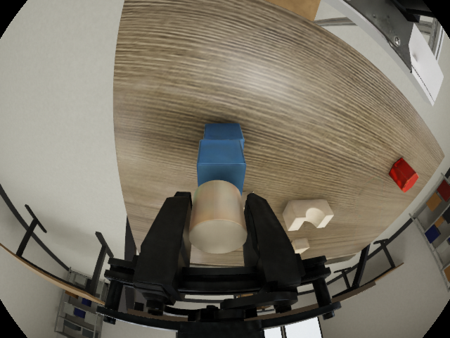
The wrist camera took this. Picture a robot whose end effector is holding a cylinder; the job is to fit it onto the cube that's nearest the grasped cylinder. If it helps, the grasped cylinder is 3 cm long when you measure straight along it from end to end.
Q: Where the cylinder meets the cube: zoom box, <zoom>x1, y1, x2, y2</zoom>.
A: <zoom>170, 110, 300, 240</zoom>
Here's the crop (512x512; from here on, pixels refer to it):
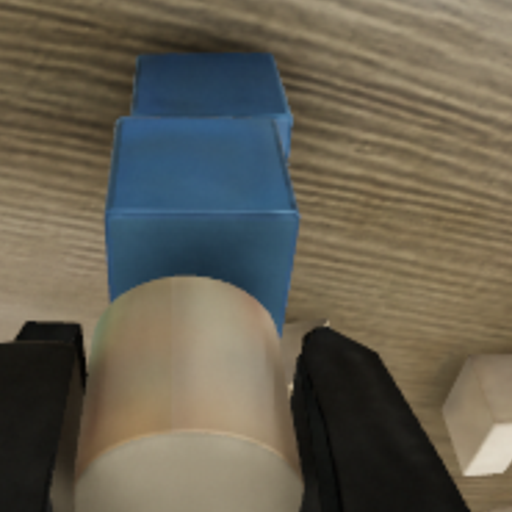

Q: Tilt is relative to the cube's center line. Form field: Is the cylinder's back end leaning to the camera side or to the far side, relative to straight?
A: The back end leans 6° to the camera side.

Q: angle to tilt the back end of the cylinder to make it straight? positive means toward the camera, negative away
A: -6°

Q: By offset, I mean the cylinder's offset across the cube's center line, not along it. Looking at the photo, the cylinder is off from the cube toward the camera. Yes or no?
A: No

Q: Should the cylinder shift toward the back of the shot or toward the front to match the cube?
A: Toward the front
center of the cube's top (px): [200, 285]
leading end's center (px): [185, 349]
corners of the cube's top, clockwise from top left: [102, 211], [303, 213], [281, 346], [111, 346]
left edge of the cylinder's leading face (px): [92, 352]
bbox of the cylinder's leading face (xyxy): [91, 273, 278, 413]
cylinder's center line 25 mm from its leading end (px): [187, 478]
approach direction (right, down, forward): [-0.05, -0.62, 0.78]
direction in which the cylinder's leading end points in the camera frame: [-0.04, -0.53, 0.85]
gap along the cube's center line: 9 mm
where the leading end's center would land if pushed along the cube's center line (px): [184, 309]
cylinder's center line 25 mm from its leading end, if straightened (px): [190, 489]
